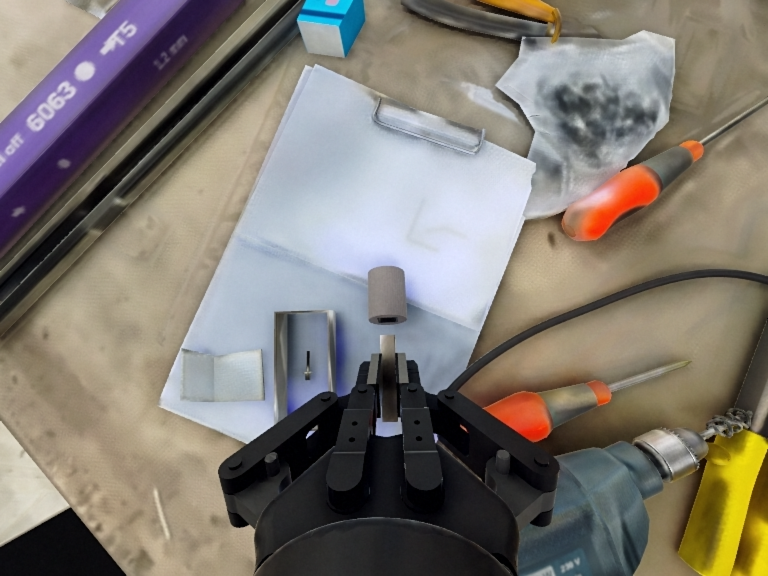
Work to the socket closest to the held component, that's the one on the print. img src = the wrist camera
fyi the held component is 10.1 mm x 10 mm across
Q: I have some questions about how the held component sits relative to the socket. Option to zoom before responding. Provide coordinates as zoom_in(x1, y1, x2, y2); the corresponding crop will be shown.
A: zoom_in(330, 290, 430, 390)
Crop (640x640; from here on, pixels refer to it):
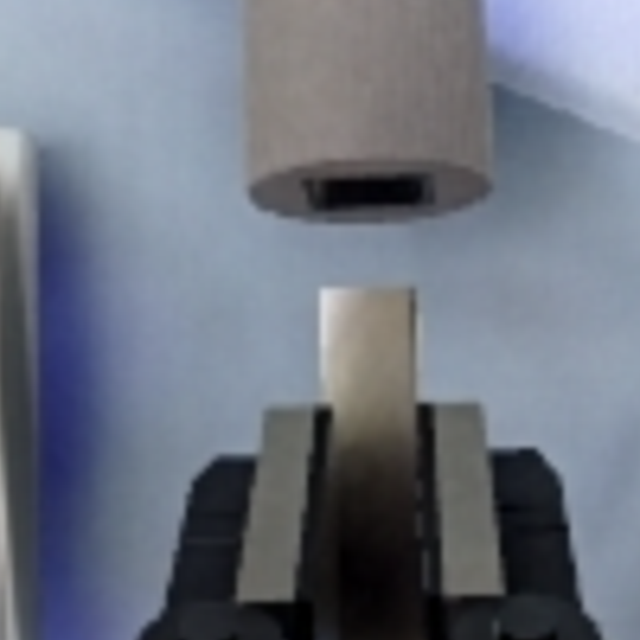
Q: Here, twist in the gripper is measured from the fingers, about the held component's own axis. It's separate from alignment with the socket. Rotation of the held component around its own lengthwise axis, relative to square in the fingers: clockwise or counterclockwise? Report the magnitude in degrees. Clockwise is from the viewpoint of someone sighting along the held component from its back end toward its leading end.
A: Hard to tell from this view: somewhere between 4° clockwise and 28° counterclockwise. I'd look again from closer, or from another side.
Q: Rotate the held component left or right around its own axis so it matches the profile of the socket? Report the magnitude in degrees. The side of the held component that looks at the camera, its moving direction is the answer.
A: Hard to tell from this view: somewhere between 9° left and 24° right. A closer look or another angle would help.
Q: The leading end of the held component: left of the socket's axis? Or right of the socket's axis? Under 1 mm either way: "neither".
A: neither
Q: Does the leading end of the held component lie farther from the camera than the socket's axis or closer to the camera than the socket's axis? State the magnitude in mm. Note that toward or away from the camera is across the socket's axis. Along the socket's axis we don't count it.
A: Hard to tell from this view: probably between 1.0 mm closer and 11.0 mm farther. I'd look again from closer, or from another side.
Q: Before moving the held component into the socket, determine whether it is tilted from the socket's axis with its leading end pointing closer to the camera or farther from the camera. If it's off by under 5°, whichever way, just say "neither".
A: neither
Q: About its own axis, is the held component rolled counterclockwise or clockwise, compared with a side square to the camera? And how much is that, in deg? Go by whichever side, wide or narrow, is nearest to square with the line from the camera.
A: Unclear from this view: somewhere between 10° clockwise and 23° counterclockwise. I'd look again from closer, or from another side.
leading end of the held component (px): [370, 297]
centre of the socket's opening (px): [369, 192]
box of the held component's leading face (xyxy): [320, 285, 419, 308]
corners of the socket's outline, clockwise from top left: [313, 181], [419, 175], [423, 203], [322, 208]
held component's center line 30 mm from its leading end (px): [380, 585]
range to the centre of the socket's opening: 21.7 cm
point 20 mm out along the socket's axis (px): [376, 376]
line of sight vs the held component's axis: 78°
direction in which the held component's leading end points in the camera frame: [-0.03, -0.93, 0.36]
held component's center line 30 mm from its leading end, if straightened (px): [380, 585]
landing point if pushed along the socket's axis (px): [367, 198]
